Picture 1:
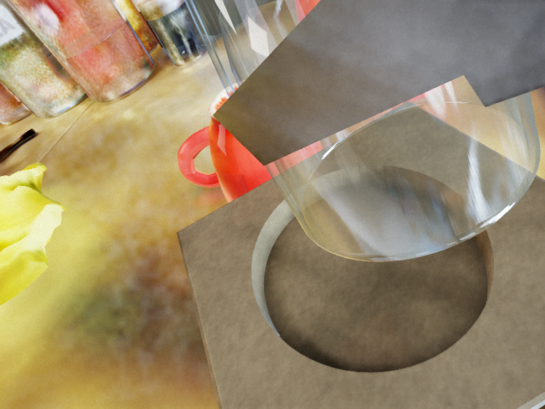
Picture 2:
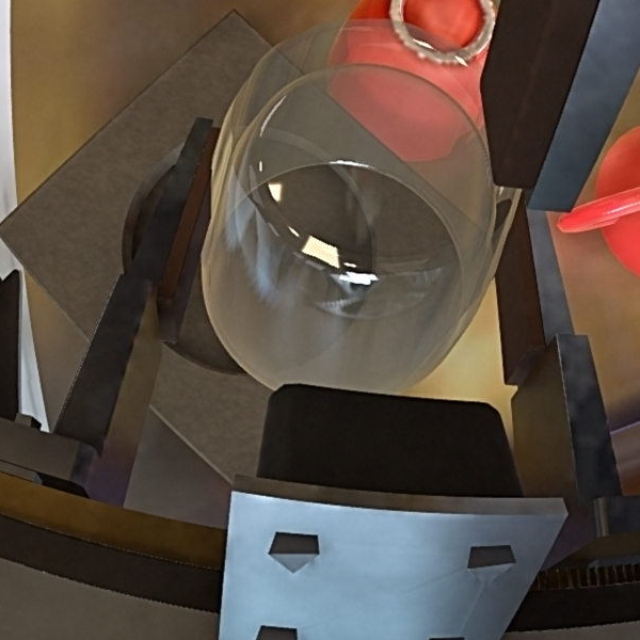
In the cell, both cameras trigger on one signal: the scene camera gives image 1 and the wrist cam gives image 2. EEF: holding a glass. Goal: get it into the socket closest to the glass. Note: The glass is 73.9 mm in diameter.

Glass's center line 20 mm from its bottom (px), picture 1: (377, 123)
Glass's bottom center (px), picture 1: (397, 171)
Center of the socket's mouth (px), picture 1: (357, 247)
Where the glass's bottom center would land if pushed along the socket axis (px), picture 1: (399, 190)
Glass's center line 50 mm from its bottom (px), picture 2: (360, 202)
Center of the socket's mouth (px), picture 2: (247, 248)
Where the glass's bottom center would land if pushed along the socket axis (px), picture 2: (336, 279)
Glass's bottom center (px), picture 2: (337, 276)

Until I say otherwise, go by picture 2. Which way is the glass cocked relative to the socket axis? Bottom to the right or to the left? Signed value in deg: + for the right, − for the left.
-3

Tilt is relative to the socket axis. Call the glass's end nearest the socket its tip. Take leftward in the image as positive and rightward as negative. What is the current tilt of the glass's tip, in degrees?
3°
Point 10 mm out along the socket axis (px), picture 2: (244, 244)

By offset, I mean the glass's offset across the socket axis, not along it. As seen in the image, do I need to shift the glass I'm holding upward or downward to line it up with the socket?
upward

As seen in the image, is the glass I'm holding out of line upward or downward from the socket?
downward
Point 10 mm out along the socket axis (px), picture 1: (352, 230)

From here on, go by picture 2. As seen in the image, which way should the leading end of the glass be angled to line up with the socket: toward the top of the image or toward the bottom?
top

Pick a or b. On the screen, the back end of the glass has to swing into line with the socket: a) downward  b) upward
a
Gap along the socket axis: 9.9 mm

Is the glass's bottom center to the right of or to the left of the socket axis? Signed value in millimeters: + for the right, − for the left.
25.8

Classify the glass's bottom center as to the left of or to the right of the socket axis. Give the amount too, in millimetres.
Right, 25.8 mm

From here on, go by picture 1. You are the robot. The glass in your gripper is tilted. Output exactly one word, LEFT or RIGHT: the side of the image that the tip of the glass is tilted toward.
RIGHT
